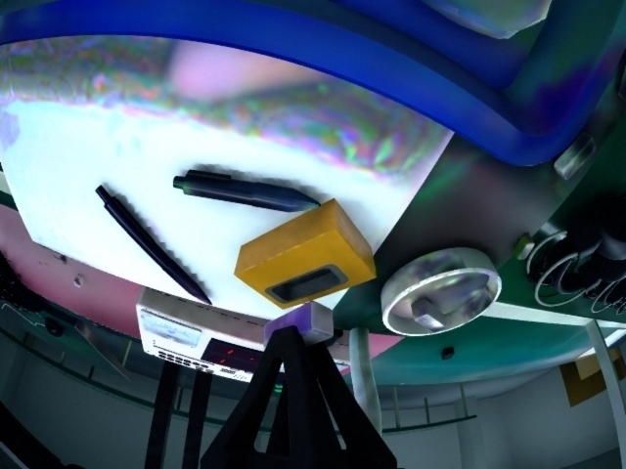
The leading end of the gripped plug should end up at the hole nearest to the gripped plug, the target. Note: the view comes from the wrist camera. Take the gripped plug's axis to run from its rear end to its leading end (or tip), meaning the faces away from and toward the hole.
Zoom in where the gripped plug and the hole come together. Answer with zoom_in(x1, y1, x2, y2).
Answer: zoom_in(230, 220, 390, 380)
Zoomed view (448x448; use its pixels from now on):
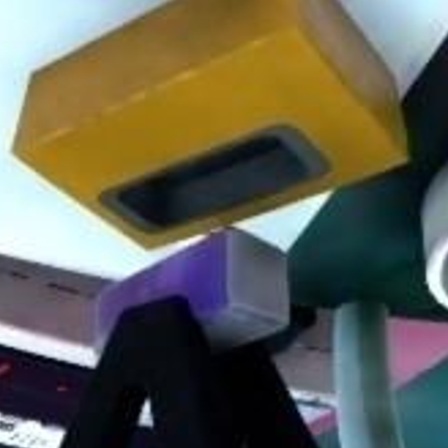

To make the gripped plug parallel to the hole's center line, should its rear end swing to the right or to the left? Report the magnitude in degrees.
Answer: Left, 3°

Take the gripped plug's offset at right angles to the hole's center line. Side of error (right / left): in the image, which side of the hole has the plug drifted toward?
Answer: Left

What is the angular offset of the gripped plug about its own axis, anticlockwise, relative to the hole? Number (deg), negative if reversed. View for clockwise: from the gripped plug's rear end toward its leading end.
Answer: 11

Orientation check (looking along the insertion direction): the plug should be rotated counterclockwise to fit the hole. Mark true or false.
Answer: False

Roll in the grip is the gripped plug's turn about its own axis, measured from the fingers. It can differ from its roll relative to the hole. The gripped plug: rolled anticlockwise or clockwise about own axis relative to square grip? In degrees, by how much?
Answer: Anticlockwise, 7°

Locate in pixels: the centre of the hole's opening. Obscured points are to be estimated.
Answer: [209, 185]

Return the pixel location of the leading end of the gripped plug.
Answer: [186, 268]

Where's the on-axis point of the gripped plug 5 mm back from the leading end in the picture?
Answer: [186, 292]

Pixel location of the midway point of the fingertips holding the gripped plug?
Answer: [188, 314]

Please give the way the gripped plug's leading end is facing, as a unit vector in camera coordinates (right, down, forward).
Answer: [-0.03, -0.72, 0.69]

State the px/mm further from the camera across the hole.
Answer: 2.8

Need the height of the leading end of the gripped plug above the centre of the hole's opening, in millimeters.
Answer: 19.2 mm

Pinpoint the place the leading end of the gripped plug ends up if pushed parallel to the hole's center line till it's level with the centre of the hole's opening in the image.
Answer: [191, 182]

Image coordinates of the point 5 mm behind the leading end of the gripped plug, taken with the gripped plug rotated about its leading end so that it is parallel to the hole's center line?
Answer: [184, 292]

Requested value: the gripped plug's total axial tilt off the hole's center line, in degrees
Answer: 3°
